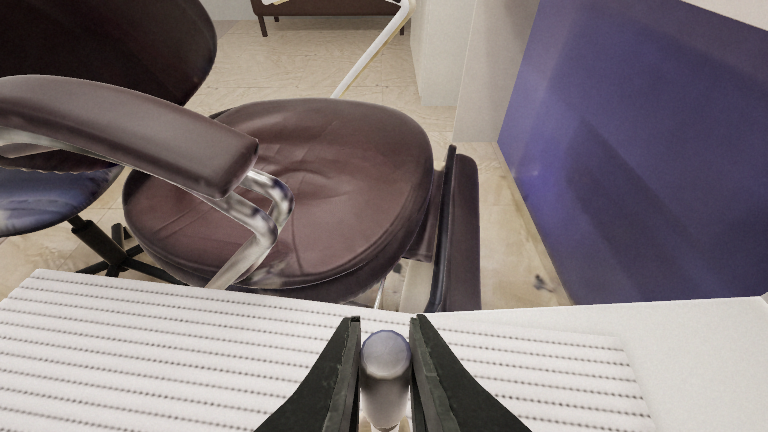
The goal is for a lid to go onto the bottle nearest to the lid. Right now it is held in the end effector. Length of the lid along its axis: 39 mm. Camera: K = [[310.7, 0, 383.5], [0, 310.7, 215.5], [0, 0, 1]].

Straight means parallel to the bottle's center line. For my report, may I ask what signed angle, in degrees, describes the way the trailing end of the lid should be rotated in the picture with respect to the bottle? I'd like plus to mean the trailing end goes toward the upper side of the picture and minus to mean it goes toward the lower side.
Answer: -4°
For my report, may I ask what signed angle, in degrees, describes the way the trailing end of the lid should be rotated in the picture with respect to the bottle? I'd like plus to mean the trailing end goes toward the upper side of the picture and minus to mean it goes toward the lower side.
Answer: -4°
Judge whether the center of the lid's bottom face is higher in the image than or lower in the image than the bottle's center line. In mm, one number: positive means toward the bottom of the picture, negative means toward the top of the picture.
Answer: -0.2
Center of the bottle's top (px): (385, 413)
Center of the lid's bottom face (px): (384, 402)
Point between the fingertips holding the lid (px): (384, 331)
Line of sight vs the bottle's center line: 12°
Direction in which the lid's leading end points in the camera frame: [-0.01, 0.75, 0.66]
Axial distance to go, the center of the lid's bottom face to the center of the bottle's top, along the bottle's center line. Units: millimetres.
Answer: Can't tell exactly from nearly end-on: roughly 2 to 17 mm. A side view would settle it.
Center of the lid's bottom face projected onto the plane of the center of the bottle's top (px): (384, 412)
